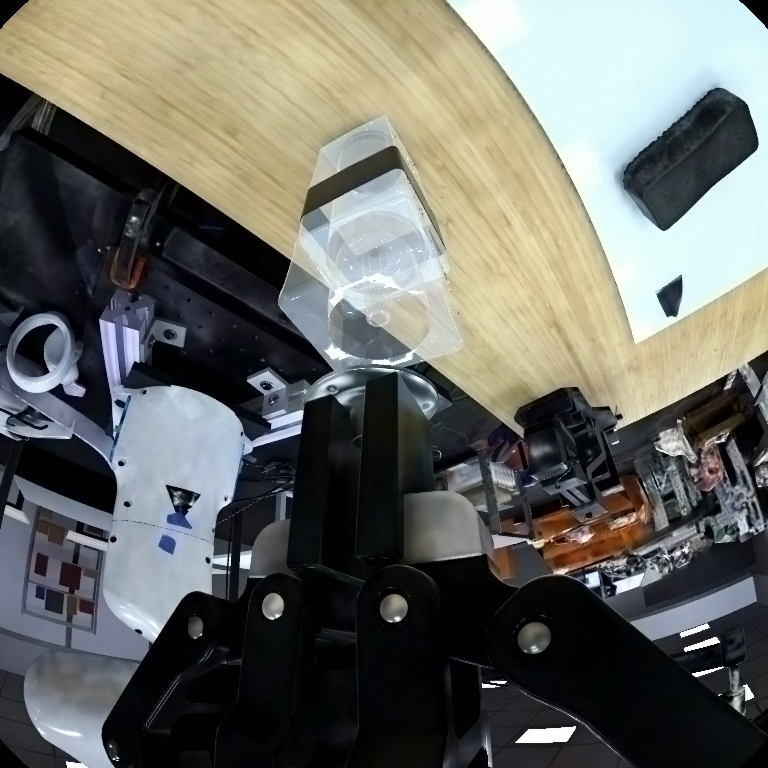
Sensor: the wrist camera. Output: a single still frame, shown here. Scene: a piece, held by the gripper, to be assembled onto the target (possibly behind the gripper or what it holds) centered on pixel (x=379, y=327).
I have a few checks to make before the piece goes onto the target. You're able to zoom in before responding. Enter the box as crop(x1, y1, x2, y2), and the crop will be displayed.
crop(130, 90, 570, 530)
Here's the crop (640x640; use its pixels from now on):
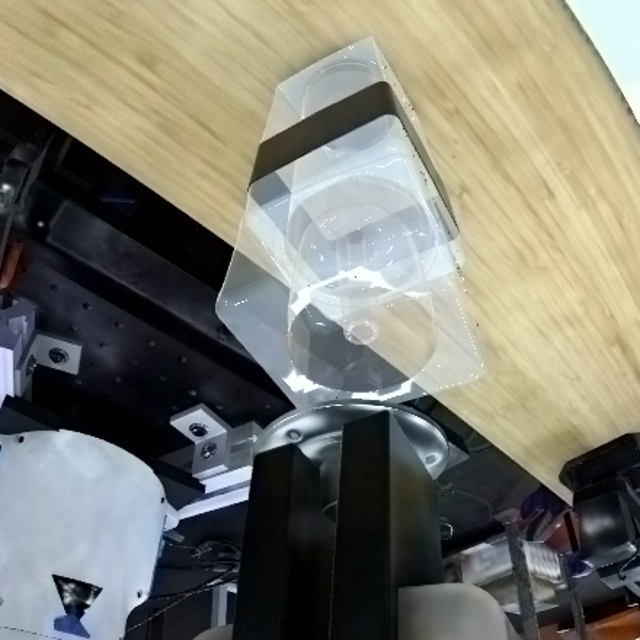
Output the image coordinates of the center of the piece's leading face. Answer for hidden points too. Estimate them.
(351, 459)
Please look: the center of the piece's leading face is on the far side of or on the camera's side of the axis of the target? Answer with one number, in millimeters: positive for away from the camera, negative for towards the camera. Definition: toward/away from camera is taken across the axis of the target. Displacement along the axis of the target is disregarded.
-6
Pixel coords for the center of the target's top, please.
(362, 345)
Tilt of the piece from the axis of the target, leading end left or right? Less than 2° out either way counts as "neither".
neither
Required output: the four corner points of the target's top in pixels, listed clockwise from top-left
(206, 307), (436, 220), (492, 380), (312, 430)
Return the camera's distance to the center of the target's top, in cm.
10.9 cm
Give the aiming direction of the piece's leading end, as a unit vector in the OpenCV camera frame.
[-0.06, -0.82, 0.58]
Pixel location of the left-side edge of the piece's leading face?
(254, 464)
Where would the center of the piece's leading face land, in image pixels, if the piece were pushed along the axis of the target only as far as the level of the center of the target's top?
(345, 323)
